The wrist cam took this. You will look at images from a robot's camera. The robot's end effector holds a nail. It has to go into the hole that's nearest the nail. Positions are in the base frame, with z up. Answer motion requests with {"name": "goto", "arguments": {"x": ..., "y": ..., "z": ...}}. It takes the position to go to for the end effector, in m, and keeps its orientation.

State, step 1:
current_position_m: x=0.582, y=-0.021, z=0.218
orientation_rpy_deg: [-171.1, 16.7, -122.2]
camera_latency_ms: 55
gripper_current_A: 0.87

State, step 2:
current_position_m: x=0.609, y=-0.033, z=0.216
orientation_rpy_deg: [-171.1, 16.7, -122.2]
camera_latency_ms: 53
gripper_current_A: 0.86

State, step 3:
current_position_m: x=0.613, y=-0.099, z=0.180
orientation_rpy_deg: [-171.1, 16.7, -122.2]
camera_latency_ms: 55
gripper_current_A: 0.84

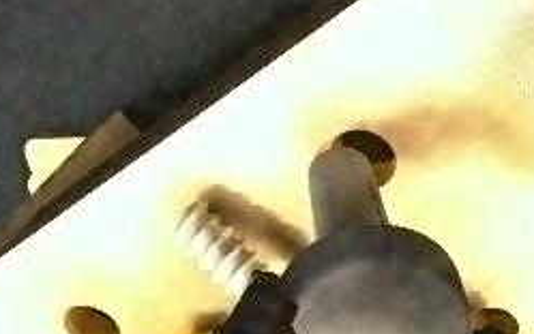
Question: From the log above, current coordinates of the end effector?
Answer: x=0.613, y=-0.099, z=0.180
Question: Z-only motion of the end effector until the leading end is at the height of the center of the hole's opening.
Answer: {"name": "goto", "arguments": {"x": 0.613, "y": -0.099, "z": 0.174}}
